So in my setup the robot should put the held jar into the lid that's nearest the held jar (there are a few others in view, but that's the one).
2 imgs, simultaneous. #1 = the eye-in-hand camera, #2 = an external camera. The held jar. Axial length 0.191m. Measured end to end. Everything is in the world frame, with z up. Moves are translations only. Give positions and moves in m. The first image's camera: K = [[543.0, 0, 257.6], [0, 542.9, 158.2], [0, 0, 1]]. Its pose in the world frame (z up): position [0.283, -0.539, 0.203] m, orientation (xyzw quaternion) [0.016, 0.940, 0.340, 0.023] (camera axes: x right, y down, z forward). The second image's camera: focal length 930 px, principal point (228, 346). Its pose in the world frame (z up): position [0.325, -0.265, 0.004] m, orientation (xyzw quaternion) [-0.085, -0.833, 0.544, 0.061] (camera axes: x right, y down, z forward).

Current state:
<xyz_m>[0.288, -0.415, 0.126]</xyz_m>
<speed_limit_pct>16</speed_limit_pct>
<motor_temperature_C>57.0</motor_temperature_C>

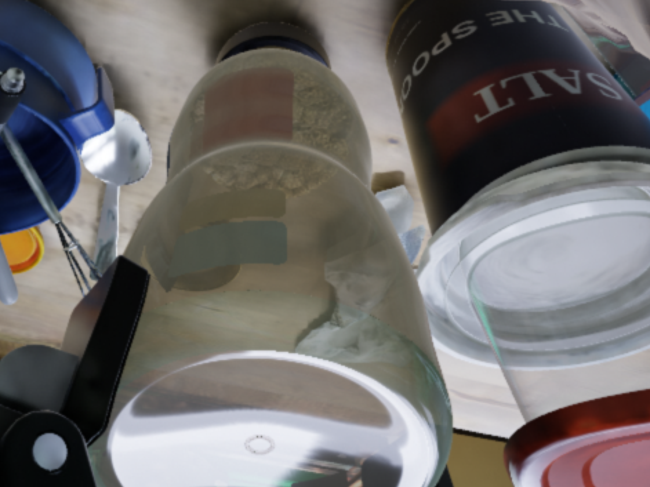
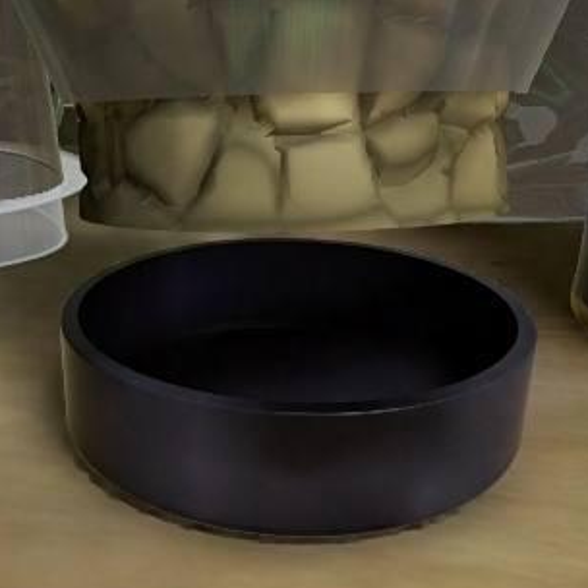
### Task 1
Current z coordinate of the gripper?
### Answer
0.126

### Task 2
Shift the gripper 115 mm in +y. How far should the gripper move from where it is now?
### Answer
[0.000, 0.115, 0.000]
